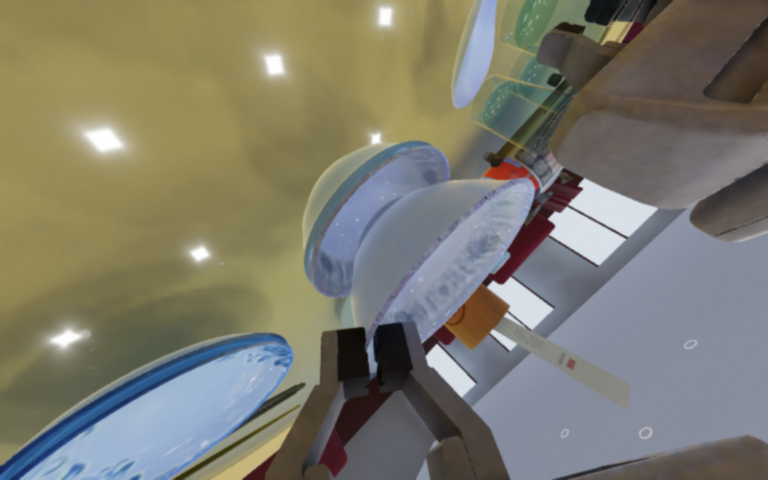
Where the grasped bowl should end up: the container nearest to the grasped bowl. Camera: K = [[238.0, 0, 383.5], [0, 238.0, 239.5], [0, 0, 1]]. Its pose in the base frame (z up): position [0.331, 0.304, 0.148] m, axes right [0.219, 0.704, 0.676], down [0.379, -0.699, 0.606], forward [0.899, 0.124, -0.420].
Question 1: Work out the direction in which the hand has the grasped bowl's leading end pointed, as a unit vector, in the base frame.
[0.10, 0.02, -0.99]
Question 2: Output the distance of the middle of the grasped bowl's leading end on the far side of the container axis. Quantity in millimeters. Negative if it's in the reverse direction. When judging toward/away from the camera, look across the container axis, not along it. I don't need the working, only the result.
-11
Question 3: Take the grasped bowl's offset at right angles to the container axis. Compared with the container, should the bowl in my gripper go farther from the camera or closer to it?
It should go farther from the camera.
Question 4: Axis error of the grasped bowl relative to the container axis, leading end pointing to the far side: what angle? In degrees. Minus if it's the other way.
+6
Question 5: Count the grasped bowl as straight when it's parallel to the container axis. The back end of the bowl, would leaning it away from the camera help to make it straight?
Yes
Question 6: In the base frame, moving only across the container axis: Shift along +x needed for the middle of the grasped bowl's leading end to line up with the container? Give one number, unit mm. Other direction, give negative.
+11
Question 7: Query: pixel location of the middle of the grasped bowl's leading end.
(392, 232)
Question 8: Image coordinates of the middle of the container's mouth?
(390, 232)
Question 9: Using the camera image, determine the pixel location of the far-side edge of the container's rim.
(411, 249)
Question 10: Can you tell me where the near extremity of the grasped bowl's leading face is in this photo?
(372, 216)
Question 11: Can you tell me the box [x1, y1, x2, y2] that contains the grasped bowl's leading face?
[358, 195, 421, 265]
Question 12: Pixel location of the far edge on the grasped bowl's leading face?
(406, 244)
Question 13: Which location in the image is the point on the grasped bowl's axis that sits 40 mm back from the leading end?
(443, 277)
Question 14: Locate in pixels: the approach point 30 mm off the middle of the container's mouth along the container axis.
(425, 262)
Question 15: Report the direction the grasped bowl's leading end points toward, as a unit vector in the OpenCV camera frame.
[-0.63, -0.58, 0.51]
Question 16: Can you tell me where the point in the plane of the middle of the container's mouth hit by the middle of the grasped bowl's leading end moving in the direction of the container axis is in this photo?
(385, 227)
